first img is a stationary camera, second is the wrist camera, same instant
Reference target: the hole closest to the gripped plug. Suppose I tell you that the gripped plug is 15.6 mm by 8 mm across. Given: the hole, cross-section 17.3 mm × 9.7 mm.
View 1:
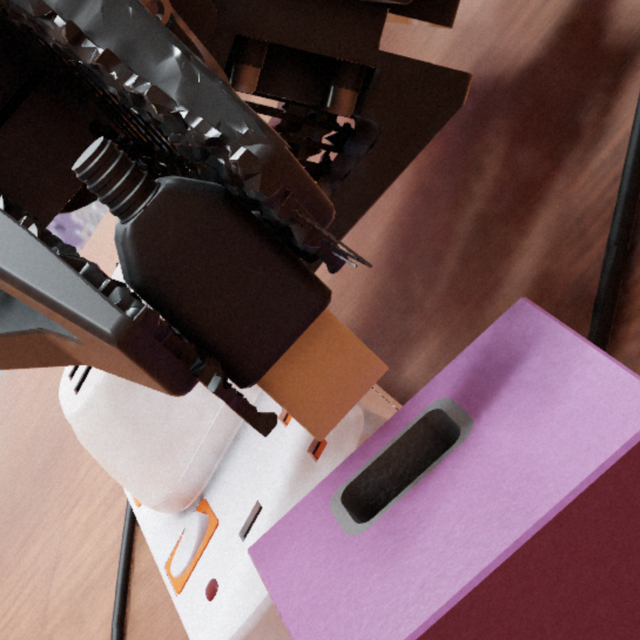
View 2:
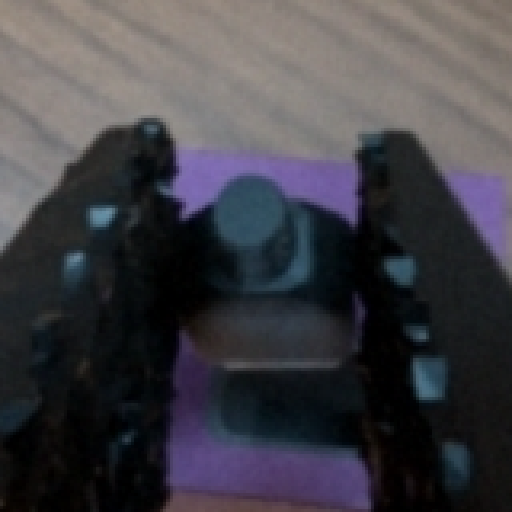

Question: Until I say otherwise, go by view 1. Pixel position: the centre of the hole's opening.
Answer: [399, 465]

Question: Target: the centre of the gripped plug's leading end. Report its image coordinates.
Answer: [348, 400]

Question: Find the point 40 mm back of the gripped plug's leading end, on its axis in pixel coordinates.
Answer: [109, 173]

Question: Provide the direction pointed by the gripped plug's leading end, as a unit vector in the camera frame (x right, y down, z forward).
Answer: [0.71, 0.65, 0.27]

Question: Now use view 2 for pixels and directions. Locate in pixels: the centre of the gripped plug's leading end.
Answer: [283, 344]

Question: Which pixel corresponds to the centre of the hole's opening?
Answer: [300, 392]

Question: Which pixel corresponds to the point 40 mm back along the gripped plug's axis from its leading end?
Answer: [252, 223]

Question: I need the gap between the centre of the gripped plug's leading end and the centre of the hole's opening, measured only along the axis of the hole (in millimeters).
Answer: 12 mm

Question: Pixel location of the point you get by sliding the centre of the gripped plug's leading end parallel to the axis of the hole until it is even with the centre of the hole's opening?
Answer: [292, 378]

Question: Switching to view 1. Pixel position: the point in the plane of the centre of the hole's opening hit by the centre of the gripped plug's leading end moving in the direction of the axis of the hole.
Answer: [409, 463]

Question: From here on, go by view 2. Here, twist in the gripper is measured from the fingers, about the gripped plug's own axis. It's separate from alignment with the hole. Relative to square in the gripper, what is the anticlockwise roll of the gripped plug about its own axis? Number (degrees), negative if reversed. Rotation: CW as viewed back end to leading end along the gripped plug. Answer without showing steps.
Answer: -2

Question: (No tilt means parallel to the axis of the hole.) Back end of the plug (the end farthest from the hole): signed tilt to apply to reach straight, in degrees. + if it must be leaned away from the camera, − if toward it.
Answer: 5°

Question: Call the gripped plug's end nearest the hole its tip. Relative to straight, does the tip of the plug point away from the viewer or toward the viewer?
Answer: away

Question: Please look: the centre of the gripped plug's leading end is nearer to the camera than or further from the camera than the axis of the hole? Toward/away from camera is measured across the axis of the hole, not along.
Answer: further

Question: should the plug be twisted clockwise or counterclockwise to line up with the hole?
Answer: clockwise

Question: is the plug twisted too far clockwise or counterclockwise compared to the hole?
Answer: counterclockwise

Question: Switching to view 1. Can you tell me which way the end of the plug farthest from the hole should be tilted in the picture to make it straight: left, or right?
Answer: Right

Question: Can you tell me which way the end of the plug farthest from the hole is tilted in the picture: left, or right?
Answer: Left
